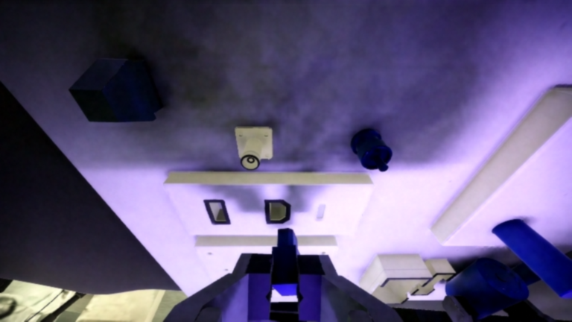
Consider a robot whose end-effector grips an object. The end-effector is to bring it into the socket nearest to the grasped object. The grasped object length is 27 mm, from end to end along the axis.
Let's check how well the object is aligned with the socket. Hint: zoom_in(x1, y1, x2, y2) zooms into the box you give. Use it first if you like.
zoom_in(220, 172, 370, 322)
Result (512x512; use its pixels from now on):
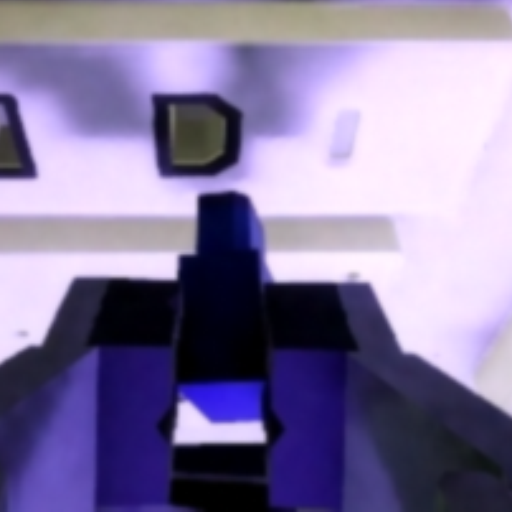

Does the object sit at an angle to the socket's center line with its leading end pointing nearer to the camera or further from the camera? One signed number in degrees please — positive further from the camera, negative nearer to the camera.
-6

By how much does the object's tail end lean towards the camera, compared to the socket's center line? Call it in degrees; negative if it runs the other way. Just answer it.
-6

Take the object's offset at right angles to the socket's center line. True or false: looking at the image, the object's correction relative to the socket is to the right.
False

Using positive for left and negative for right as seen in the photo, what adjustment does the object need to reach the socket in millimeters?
+6 mm

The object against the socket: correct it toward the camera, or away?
toward the camera

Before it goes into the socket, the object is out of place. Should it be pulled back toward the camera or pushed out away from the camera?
Pulled back

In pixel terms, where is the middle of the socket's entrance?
[197, 138]

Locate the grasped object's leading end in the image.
[233, 214]

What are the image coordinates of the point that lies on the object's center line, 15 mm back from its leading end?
[234, 310]

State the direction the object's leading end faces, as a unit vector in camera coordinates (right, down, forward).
[0.01, -0.67, 0.74]

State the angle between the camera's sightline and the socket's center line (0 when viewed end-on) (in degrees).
53

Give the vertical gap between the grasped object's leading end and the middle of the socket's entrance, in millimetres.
12

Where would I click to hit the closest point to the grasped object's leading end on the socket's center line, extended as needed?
[195, 199]

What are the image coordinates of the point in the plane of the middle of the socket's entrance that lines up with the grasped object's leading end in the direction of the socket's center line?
[232, 153]
